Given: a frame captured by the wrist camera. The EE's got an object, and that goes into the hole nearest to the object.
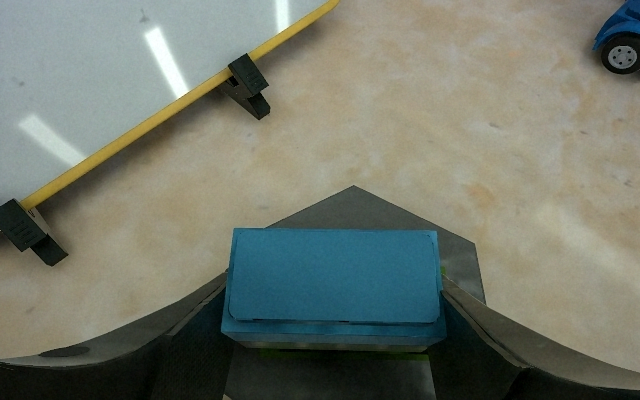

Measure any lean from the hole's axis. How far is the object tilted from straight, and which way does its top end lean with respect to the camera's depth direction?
5 degrees, top end toward the camera
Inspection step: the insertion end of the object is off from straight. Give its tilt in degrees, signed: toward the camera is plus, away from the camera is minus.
-5°
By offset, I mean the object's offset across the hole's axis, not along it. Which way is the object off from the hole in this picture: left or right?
left
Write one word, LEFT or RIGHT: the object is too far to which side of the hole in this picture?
LEFT
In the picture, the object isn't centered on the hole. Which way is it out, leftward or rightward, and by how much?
Leftward, 9.1 mm
